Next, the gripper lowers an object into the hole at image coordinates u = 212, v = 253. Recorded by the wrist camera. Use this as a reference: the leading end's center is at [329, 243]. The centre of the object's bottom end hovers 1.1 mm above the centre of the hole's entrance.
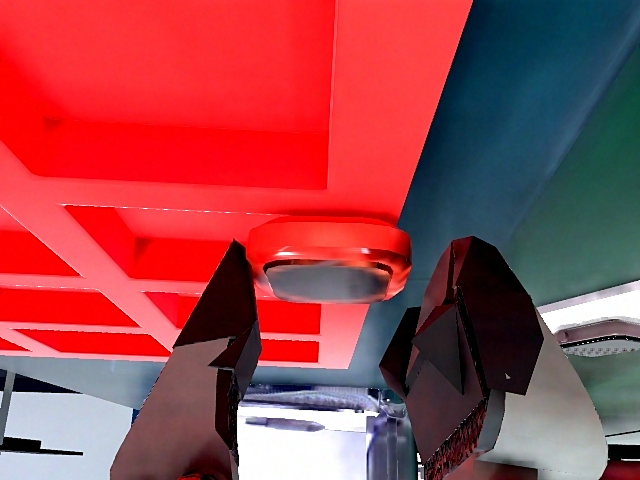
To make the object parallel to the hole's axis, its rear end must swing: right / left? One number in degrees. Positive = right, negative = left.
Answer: 0

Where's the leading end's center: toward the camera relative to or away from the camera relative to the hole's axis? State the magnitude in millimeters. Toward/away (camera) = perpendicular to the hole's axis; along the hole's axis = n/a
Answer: toward, 15.5 mm

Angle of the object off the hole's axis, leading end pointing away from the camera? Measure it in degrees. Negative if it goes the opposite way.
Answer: -1

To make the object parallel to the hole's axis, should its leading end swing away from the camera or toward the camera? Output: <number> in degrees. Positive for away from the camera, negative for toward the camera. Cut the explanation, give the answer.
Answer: +1

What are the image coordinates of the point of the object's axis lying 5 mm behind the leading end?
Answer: [329, 265]

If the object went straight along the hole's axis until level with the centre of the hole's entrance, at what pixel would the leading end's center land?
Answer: [330, 238]

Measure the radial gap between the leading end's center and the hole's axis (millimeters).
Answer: 30.0 mm
